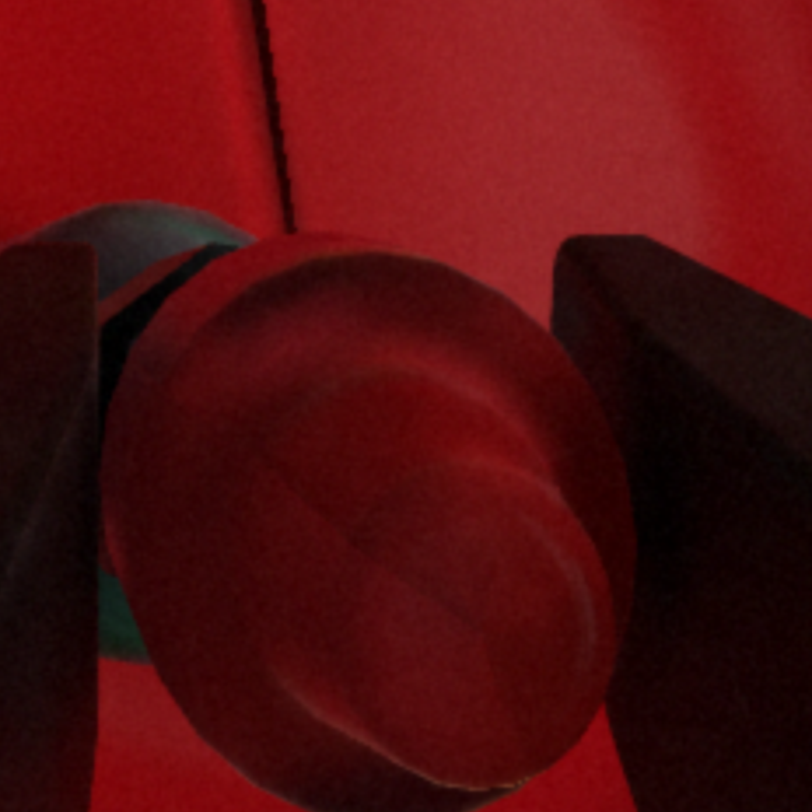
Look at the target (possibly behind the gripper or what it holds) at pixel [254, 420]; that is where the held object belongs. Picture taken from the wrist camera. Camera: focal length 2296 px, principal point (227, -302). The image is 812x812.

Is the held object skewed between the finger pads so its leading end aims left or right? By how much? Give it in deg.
Left, 1°
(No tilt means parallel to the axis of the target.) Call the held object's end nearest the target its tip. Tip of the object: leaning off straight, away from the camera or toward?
Away
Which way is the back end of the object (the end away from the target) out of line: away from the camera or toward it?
Toward it
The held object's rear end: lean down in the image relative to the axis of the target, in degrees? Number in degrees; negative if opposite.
7
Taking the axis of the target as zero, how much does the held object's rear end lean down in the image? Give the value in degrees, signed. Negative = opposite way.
7
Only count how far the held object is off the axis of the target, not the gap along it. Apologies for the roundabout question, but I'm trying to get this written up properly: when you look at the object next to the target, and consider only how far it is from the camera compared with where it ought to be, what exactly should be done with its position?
Move it closer to the camera
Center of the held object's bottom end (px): (326, 477)
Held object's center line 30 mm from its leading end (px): (426, 608)
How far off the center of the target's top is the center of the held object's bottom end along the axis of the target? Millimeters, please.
Unclear from nearly end-on: about 0 to 9 mm. A side view would help.
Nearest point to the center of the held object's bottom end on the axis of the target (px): (283, 419)
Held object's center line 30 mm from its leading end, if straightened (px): (579, 489)
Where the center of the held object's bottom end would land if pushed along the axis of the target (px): (295, 476)
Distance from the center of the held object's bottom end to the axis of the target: 3.2 mm
